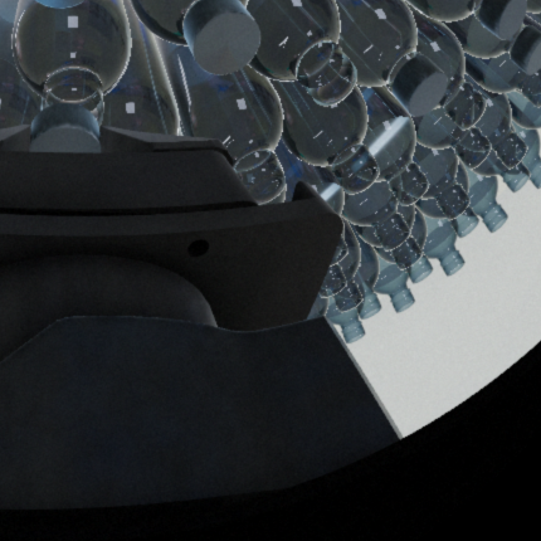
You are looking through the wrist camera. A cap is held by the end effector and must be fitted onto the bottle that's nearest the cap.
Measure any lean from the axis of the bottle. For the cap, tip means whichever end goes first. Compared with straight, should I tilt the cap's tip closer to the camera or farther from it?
Closer to the camera.
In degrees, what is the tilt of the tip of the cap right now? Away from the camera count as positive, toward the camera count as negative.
+7°
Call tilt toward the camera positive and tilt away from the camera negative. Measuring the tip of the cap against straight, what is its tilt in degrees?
-7°
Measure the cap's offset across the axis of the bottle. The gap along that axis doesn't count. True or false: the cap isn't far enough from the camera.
False
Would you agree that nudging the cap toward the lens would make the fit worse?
No
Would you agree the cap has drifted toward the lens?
No
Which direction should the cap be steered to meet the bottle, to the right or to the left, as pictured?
It should be steered to the right.
